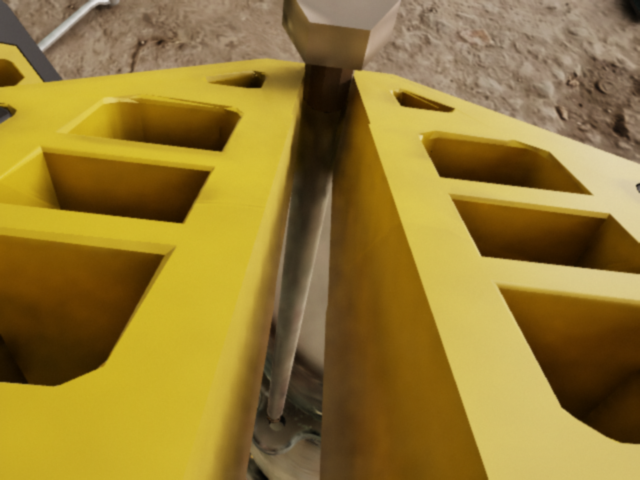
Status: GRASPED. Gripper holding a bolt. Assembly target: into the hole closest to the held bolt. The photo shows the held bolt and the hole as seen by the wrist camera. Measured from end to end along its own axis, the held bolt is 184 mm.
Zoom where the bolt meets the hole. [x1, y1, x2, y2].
[210, 370, 310, 470]
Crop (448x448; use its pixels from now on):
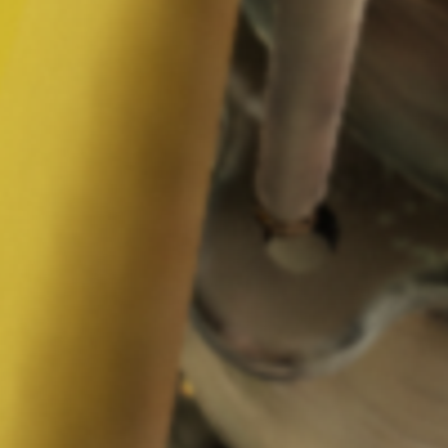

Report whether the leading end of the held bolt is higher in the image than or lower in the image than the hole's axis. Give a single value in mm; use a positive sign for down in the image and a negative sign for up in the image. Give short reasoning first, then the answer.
Leading end at [286, 206], hole at [301, 234]
Gap along the axis ≈ 0.4 mm
Pushed straight in, it lands at [286, 207]
Its miss has a component of 25.9 px up in the image
Scale that way ≈ 12.69 px/mm
Offset = 25.9 / 12.69 = 2.0 mm
Answer: -2.0

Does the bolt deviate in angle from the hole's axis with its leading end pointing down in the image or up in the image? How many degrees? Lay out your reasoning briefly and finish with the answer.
Leading end at [286, 206]
50 mm back along its center line: [314, 40]
If it were straight, that would be at [308, 7]
The difference has a component of 33.3 px down in the image
At about 15.28 px/mm, that's 33.3 / 15.28 = 2.2 mm
Its back end leans asin(2.2 / 50) = 3° that way, so its leading end points up in the image
Answer: 3° up
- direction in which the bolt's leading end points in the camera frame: [-0.10, 0.47, 0.88]
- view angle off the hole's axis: 14°
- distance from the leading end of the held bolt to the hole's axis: 2.4 mm
